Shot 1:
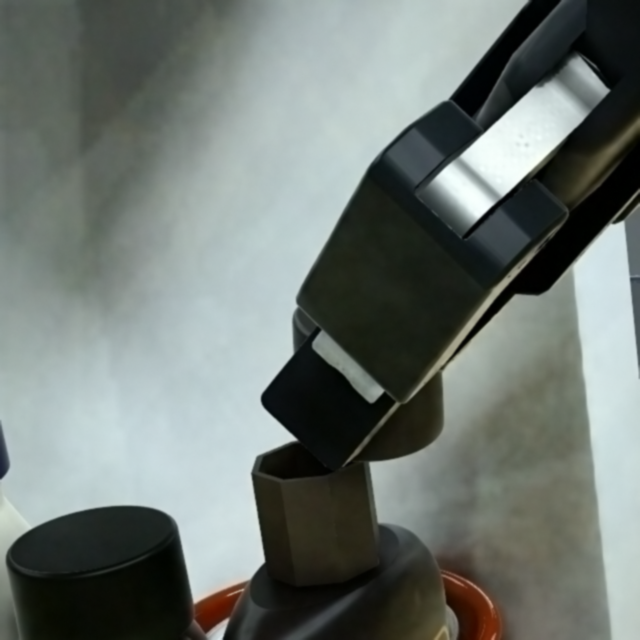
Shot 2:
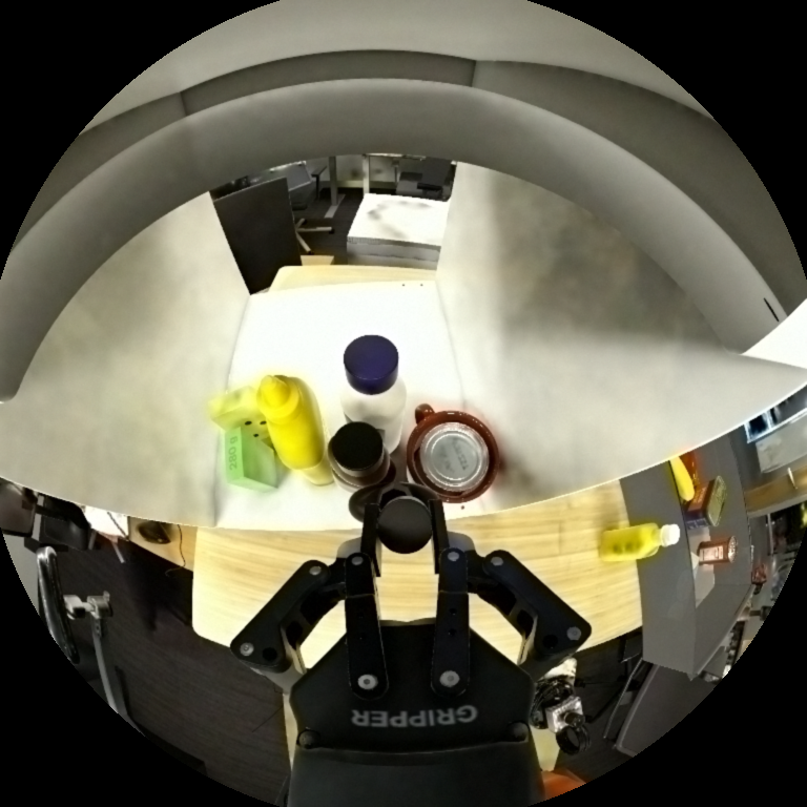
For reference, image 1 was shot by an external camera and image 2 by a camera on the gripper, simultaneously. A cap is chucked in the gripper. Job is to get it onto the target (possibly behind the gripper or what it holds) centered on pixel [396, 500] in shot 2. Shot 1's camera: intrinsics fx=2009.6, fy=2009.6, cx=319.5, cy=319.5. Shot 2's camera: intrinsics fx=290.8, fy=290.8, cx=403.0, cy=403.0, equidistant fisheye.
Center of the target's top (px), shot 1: [309, 458]
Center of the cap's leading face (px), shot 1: [370, 426]
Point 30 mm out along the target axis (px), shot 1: [287, 321]
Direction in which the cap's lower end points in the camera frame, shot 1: [0.07, 0.90, 0.43]
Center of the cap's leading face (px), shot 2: [405, 520]
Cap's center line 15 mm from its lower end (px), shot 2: [405, 523]
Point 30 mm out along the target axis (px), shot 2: [398, 494]
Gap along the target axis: 6 mm
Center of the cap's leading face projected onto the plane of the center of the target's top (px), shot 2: [404, 521]
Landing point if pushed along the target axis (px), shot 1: [375, 455]
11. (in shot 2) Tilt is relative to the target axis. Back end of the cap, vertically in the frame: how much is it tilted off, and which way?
9°, down
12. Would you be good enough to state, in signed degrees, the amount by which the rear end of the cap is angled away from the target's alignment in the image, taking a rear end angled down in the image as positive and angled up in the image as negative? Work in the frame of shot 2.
+9°
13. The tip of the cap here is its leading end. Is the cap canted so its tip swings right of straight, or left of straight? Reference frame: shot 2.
Right
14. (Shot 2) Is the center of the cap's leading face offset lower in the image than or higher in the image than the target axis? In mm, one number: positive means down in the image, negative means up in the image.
13
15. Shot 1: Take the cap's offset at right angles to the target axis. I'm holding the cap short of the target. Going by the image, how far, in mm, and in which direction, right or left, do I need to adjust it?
14 mm, left
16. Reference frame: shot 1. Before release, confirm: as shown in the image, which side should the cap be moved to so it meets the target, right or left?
Left
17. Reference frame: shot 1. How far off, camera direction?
4 mm too close to the camera.
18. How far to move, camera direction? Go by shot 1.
4 mm away from the camera.
